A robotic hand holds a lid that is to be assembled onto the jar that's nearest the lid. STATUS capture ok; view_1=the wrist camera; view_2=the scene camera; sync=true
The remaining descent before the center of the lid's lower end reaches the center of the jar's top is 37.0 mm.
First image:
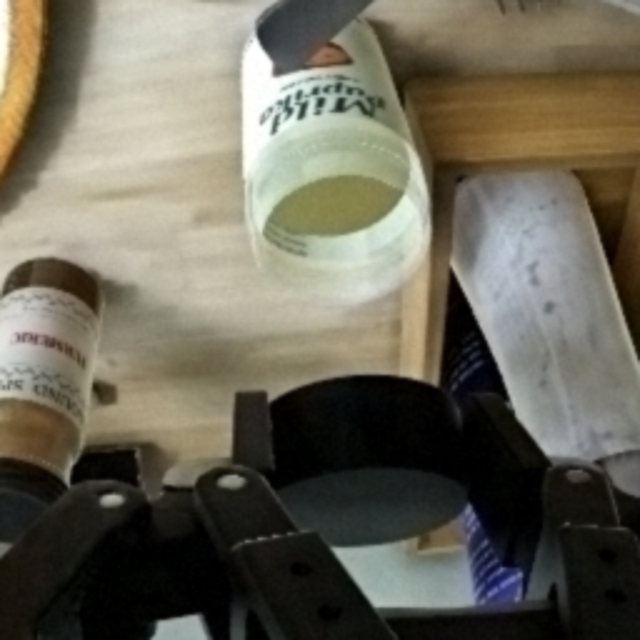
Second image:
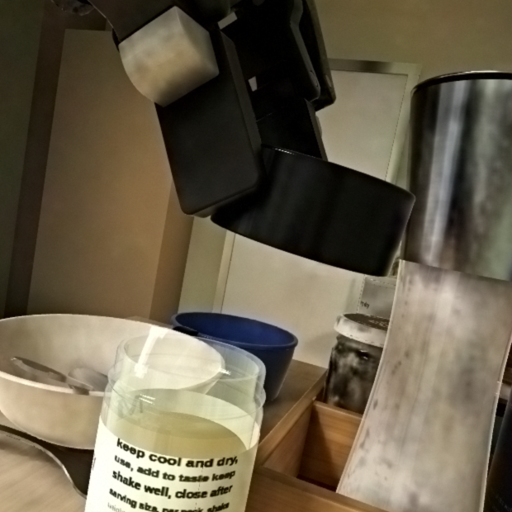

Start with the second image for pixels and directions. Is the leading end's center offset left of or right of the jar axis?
right

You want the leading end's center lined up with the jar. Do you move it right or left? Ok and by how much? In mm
left, 23 mm

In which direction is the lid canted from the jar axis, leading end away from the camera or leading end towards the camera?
away

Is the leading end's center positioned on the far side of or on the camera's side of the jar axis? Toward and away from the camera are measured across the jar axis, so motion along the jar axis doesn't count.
camera's side

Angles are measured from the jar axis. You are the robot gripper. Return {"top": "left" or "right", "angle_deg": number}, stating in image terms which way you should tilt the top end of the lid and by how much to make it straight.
{"top": "left", "angle_deg": 7}

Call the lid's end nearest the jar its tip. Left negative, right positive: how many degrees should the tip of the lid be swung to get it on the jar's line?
7°
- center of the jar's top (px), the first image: (342, 243)
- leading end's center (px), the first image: (356, 429)
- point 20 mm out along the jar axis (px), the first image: (351, 301)
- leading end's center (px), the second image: (298, 246)
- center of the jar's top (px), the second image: (193, 354)
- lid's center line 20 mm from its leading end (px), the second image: (322, 173)
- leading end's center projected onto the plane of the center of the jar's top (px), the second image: (271, 378)
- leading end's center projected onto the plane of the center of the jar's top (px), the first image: (342, 314)

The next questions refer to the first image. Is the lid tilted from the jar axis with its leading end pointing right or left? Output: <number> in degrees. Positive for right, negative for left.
2

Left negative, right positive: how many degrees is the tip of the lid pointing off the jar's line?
2°
